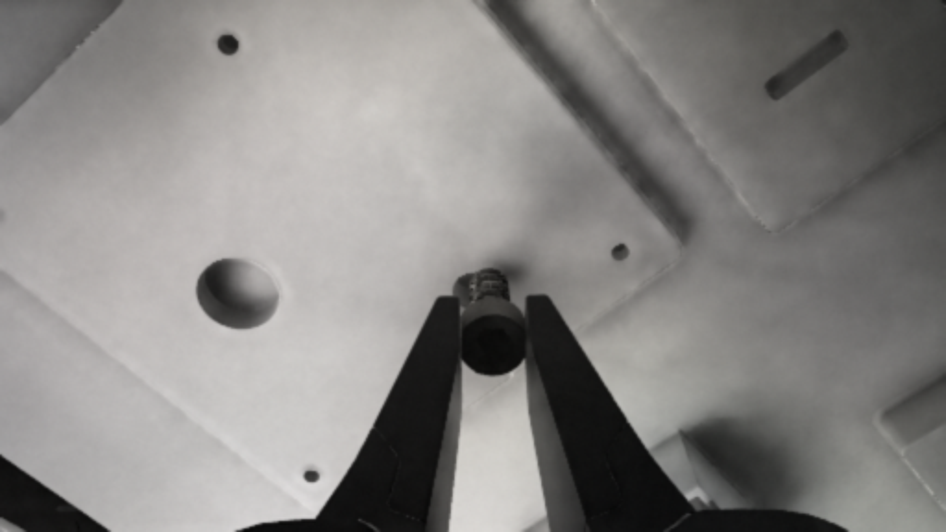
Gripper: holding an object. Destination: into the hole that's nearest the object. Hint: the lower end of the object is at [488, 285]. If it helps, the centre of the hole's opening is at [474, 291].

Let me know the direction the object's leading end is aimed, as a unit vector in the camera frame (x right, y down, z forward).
[-0.02, -0.37, 0.93]
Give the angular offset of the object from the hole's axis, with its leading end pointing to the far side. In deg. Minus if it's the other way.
+7
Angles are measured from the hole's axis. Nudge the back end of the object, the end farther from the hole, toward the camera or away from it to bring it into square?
Away from it
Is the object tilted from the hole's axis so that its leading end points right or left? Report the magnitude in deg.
right, 1°
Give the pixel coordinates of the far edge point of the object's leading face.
[489, 302]
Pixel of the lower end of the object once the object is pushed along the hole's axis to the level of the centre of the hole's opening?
[488, 280]
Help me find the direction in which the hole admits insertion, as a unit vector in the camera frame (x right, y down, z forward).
[-0.03, -0.47, 0.88]
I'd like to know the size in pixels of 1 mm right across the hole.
4.7
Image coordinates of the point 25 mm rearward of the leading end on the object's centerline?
[492, 337]
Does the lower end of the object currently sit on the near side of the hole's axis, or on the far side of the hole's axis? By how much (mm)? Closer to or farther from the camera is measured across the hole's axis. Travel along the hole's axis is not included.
near side, 2.3 mm
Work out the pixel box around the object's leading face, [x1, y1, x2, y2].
[469, 267, 507, 302]
